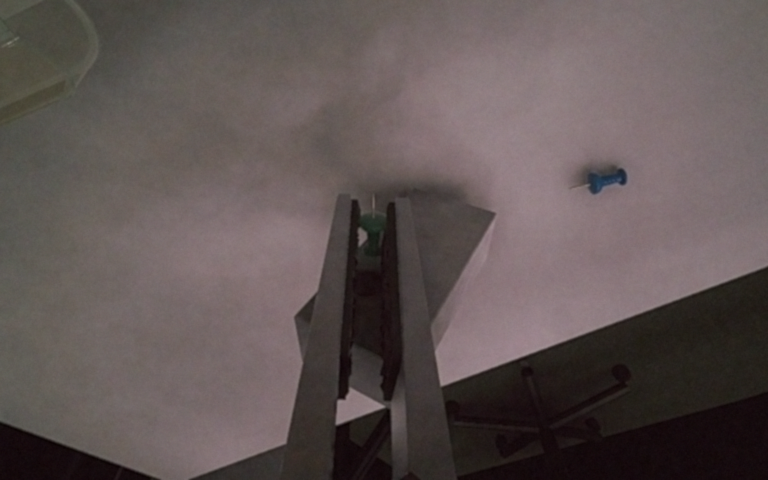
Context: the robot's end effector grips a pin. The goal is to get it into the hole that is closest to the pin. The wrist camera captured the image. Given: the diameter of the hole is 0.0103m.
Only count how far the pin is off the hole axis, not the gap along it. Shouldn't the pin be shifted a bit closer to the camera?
Yes
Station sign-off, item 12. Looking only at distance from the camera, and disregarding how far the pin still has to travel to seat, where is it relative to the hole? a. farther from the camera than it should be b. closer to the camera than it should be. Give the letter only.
a
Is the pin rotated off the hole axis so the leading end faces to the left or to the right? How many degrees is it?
0°
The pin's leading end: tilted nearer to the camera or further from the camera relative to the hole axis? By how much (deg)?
Nearer, 1°
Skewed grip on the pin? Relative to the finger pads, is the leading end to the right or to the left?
Right
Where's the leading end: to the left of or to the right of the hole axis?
Right
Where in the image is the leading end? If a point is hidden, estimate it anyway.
[373, 250]
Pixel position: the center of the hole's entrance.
[366, 282]
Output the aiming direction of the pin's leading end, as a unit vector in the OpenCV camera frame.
[-0.02, 0.78, 0.63]
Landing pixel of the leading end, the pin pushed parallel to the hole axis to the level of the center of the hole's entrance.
[373, 261]
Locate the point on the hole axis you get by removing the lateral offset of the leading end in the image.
[366, 271]
